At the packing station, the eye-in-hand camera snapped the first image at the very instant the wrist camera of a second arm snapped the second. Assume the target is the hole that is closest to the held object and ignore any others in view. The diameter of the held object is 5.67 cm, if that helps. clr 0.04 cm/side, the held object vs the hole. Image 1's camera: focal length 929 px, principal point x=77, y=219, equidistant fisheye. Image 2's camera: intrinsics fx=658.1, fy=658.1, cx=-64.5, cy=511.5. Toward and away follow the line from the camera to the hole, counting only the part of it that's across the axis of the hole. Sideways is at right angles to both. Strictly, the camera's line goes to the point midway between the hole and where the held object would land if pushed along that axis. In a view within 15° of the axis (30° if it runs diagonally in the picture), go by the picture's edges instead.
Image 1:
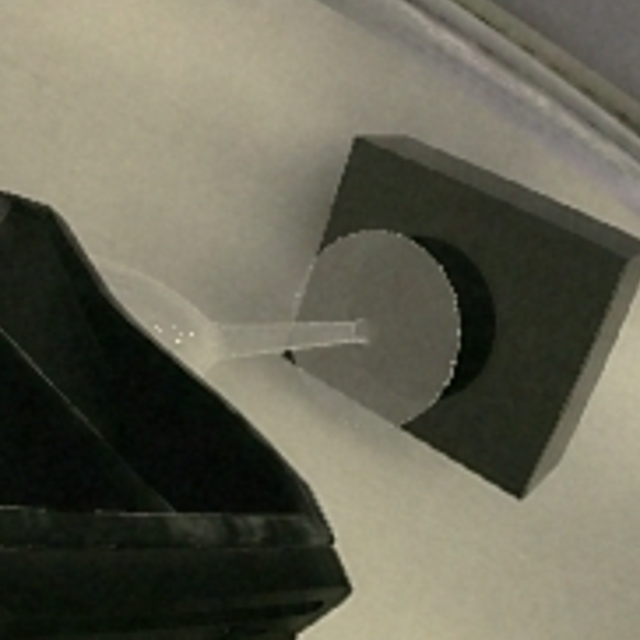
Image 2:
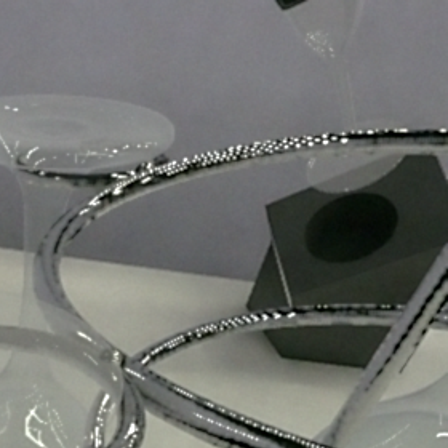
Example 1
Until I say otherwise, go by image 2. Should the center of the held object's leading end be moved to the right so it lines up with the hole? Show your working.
Leading end at x=355, y=156, hole at x=349, y=227
Gap along the axis ≈ 54.5 mm
Pushed straight in, it lands at x=357, y=212
Its miss has a component of 9.3 px to the right
Scale that way ≈ 1.69 px/mm
Offset = 9.3 / 1.69 = 5.5 mm
Answer: no
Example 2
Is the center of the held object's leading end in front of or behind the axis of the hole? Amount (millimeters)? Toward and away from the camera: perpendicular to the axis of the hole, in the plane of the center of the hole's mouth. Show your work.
Image 2: leading end at x=355, y=156, hole at x=349, y=227
Image 1: leading end at x=372, y=329, hole at x=418, y=319
Let g be the gap along the axis, d the offset away from image 2's camera, and s the offset to the right in image 2
s ≈ 5.5 mm
In image 2 it looks 42.4 mm out along the axis: 0.61 g + 0.79 d - 0.01 s = 42.4
In image 1 it looks 13.7 mm out along the axis: 0.46 g - 0.74 d - 0.5 s = 13.7
Solving: g = 54.5 mm, d = 11.7 mm
Answer: 11.7 mm behind
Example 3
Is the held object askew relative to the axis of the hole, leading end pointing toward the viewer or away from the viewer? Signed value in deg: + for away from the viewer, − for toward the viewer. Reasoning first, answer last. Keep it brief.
Leading end at x=355, y=156
50 mm back along its center line: x=343, y=93
If it were straight, that would be at x=353, y=95
The difference has a component of 5.6 px away from the viewer
At about 1.31 px/mm, that's 5.6 / 1.31 = 4.3 mm
Its tail end leans asin(4.3 / 50) = 5° that way, so its leading end points toward the viewer
Answer: -5
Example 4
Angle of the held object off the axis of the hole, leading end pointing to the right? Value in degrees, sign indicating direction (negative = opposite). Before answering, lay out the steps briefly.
Leading end at x=355, y=156
50 mm back along its center line: x=343, y=93
If it were straight, that would be at x=353, y=95
The difference has a component of 10.1 px to the left
At about 2.08 px/mm, that's 10.1 / 2.08 = 4.9 mm
Its tail end leans asin(4.9 / 50) = 6° that way, so its leading end points to the right
Answer: 6
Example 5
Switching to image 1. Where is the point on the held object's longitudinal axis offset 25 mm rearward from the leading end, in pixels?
x=326, y=333
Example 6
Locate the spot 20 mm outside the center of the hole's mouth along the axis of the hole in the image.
x=392, y=329
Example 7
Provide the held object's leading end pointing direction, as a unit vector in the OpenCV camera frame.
[0.74, 0.05, 0.67]
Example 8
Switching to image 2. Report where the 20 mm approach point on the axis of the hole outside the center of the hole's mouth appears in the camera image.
x=348, y=209
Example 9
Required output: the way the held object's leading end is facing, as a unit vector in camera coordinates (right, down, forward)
[0.60, 0.38, 0.71]
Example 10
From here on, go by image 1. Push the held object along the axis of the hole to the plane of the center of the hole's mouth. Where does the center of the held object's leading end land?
x=447, y=302
